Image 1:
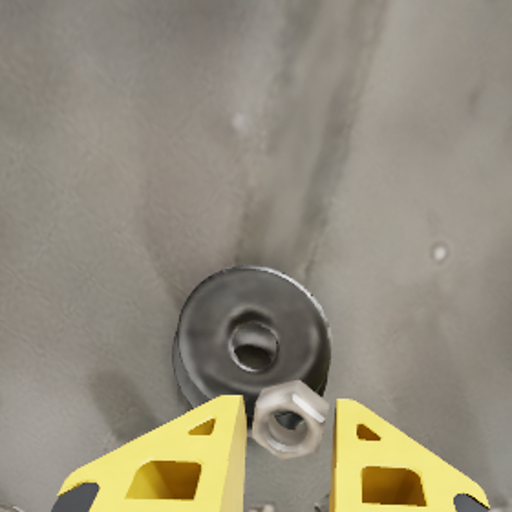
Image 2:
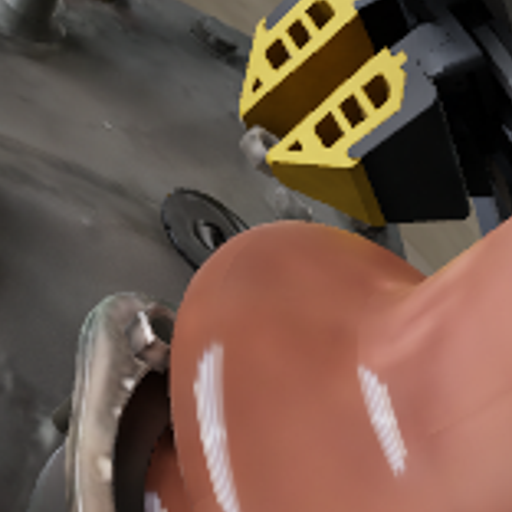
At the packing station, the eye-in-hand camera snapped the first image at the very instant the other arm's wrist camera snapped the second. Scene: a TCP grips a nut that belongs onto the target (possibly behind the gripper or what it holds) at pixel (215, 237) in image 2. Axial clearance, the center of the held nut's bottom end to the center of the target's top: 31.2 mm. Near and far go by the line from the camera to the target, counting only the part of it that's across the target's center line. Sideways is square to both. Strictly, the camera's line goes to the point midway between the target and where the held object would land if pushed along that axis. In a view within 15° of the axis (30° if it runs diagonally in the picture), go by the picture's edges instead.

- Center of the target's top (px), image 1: (253, 347)
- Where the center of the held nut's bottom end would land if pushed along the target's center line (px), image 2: (212, 205)
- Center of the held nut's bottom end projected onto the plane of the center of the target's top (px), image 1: (309, 369)
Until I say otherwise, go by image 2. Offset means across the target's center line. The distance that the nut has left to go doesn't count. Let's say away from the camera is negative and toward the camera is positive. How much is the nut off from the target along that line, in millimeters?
-14.3 mm
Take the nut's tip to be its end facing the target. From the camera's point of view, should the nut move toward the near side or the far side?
Toward the near side.
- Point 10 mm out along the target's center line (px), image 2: (230, 222)
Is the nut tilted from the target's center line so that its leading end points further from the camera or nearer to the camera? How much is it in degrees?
Nearer, 3 degrees
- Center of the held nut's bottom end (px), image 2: (258, 156)
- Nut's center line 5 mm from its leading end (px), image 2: (266, 149)
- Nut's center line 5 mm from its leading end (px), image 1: (289, 424)
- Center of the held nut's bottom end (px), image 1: (293, 413)
